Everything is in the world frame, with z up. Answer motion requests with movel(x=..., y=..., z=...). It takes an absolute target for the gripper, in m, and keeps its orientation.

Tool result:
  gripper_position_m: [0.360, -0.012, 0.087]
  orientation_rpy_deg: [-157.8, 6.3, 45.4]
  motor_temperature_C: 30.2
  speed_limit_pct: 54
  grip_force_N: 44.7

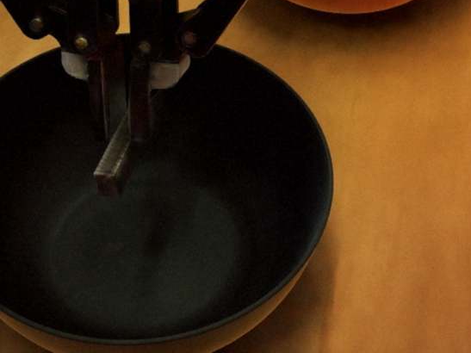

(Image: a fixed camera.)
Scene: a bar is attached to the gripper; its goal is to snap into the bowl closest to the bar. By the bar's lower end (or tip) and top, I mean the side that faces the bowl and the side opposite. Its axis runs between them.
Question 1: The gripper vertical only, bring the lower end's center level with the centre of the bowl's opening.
movel(x=0.360, y=-0.012, z=0.074)
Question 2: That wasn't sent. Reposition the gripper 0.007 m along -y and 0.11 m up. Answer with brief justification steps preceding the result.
Now at [0.360, -0.012, 0.087]
Move by [0.000, -0.007, 0.110]
x: 0.360 + 0.000 = 0.360
y: -0.012 - 0.007 = -0.019
z: 0.087 + 0.110 = 0.197
Final answer: movel(x=0.360, y=-0.019, z=0.197)
